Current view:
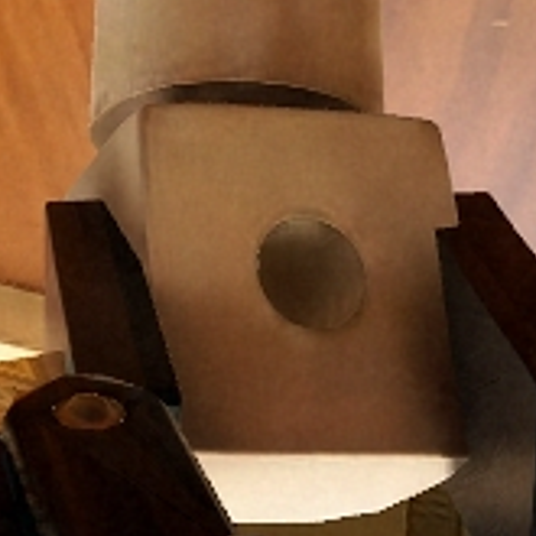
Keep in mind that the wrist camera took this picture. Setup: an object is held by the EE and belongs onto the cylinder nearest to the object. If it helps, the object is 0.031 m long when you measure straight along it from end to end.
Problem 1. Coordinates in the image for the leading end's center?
x=236, y=163

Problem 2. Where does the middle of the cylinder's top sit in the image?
x=235, y=141

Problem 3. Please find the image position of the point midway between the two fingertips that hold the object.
x=261, y=292

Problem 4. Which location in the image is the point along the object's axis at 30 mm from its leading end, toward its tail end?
x=268, y=488

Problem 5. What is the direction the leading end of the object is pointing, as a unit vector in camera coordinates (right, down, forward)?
[-0.03, -0.88, 0.48]

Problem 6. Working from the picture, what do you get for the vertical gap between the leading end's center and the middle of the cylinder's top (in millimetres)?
3.4 mm

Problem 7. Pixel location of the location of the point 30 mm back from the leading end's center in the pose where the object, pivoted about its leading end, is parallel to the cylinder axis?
x=237, y=488

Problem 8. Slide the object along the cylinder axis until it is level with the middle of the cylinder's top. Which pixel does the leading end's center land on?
x=235, y=130

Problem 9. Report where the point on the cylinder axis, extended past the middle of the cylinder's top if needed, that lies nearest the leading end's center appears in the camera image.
x=236, y=174

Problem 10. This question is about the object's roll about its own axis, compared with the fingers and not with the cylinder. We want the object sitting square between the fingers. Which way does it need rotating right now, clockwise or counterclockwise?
It needs rotating counterclockwise, by 12°.

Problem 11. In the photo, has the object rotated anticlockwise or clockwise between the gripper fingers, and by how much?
It has rotated 12° clockwise between the fingers.

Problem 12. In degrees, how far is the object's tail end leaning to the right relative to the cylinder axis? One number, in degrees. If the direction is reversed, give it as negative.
5

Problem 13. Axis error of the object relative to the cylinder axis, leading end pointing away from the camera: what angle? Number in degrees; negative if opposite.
-1

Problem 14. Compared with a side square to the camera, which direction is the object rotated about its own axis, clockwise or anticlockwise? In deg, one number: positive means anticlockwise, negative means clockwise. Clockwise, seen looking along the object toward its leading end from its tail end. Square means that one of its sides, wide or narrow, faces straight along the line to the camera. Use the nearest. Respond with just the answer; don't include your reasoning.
-22

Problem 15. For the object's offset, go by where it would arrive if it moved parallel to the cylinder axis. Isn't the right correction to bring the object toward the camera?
No

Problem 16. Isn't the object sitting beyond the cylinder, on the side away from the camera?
No
